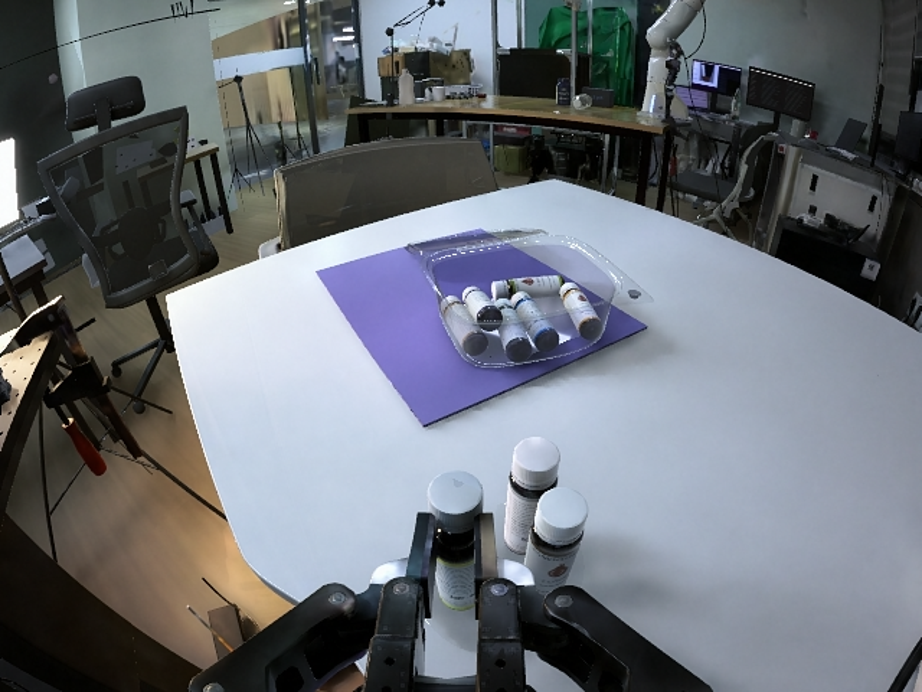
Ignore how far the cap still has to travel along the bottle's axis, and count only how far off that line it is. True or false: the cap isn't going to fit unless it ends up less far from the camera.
True

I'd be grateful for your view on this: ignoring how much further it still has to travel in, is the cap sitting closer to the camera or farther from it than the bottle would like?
farther

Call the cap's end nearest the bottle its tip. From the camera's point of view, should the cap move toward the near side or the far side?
Toward the near side.
